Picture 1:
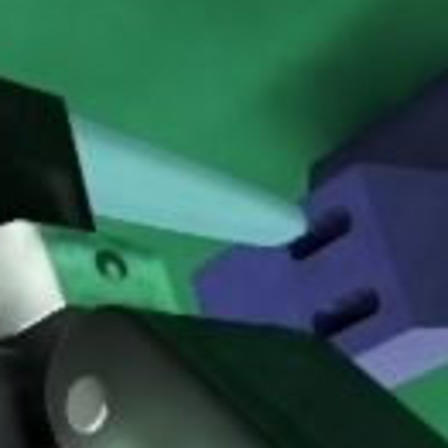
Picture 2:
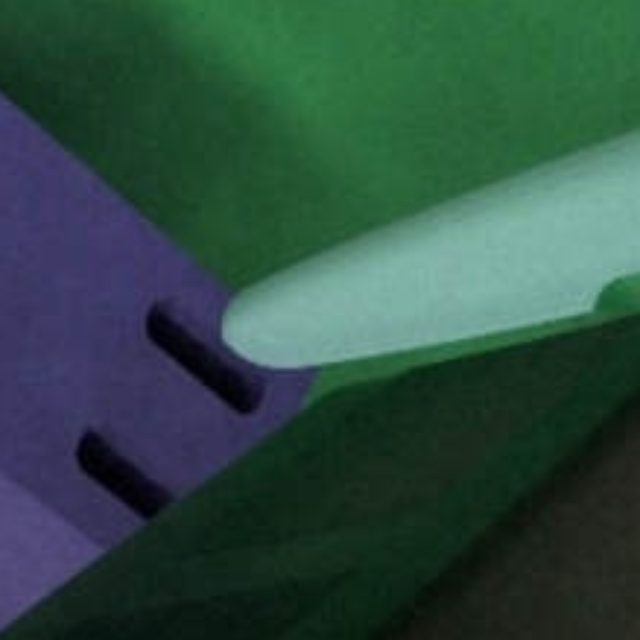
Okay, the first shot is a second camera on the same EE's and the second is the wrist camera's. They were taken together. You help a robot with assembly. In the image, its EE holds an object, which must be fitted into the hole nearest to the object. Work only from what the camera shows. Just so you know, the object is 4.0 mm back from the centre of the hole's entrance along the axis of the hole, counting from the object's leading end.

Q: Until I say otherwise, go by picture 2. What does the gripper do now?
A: Tilt the object's tail end 9.7 degrees to the near side, pivoting on its leading end. Turn it 3.2 degrees clockwise, as seen from its tail end. Shift the object 1 mm toward the bottom of the picture. Then guide it straight in.
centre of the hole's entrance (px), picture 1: [318, 233]
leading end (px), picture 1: [298, 231]
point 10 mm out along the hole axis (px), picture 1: [275, 231]
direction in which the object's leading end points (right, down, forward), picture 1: [0.78, 0.21, 0.59]
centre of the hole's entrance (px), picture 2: [206, 355]
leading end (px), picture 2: [231, 339]
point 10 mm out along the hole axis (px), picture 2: [274, 335]
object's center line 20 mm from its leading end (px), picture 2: [400, 289]
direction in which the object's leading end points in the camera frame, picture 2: [-0.82, 0.29, 0.49]
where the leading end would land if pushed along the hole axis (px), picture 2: [205, 347]
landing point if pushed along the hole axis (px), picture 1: [315, 232]
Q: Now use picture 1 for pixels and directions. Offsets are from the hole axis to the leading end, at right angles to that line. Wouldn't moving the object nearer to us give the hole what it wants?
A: Yes
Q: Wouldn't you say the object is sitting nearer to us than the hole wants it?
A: No
